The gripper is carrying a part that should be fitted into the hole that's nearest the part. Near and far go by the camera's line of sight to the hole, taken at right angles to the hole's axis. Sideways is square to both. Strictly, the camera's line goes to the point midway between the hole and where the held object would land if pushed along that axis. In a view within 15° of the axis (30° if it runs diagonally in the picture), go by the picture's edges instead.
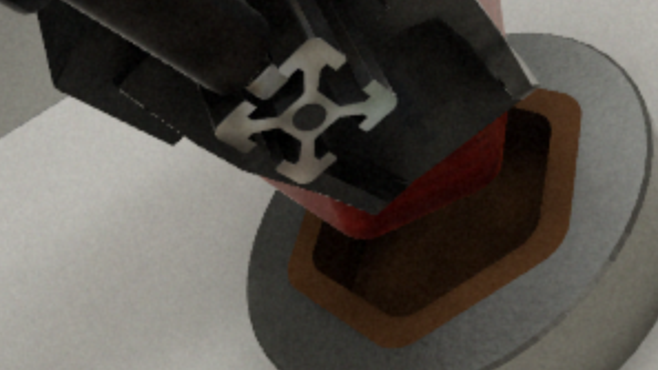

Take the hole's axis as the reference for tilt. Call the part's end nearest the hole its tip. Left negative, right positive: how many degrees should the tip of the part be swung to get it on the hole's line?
13°
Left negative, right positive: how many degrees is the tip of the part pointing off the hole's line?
-13°
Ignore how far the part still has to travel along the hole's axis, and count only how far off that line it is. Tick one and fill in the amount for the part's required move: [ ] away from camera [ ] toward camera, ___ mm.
Toward camera, 9.0 mm
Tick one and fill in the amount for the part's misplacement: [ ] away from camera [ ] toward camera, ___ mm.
Away from camera, 9.0 mm
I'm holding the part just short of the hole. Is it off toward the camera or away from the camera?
It's off away from the camera.
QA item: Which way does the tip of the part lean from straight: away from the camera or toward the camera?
The tip leans 14° away from the camera.
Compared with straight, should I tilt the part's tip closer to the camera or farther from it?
Closer to the camera.
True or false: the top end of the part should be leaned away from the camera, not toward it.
True
